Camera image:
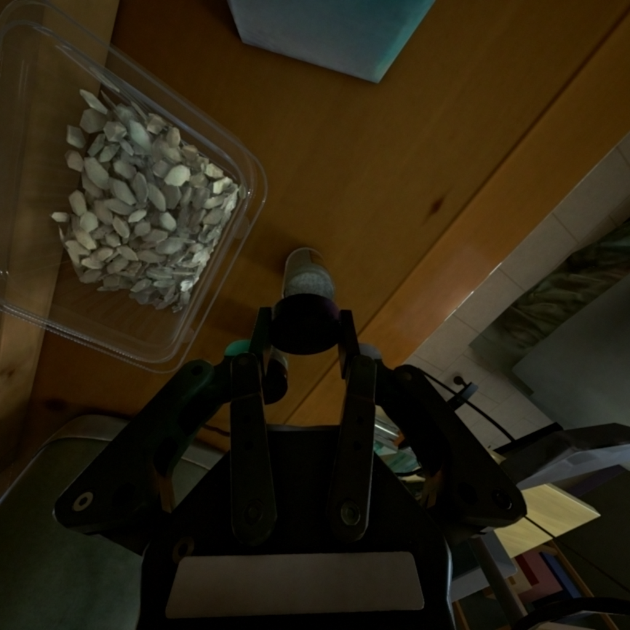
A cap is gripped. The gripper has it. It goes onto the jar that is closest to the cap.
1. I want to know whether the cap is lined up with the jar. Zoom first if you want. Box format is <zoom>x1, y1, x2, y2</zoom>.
<zoom>240, 220, 380, 360</zoom>
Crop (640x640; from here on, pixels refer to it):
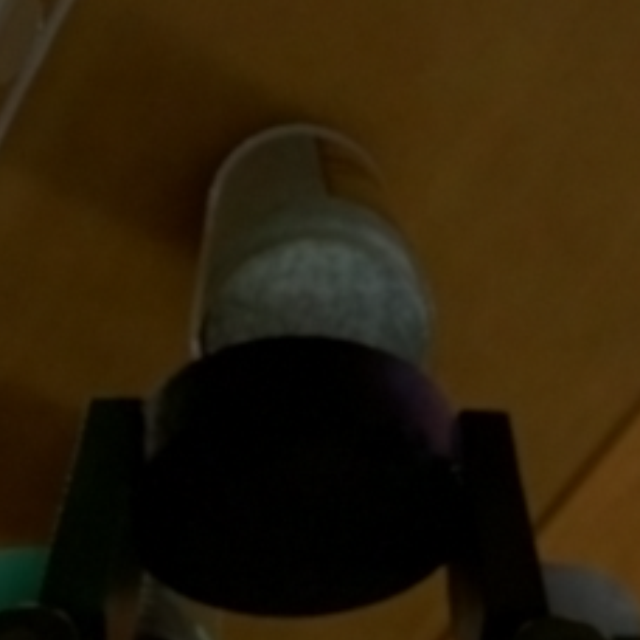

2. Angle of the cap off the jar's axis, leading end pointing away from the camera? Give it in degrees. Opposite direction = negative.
-23

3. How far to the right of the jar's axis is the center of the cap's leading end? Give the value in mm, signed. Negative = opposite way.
-4

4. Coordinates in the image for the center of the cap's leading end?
[295, 452]

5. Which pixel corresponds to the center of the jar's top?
[315, 347]

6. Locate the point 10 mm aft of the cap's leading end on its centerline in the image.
[298, 511]

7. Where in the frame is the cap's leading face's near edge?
[280, 333]

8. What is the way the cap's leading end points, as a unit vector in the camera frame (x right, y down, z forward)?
[-0.06, -0.76, 0.65]

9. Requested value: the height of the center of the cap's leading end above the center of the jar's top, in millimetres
37 mm

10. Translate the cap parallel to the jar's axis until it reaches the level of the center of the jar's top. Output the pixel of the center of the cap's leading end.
[289, 348]

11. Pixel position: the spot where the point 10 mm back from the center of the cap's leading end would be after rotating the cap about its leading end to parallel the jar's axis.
[297, 488]
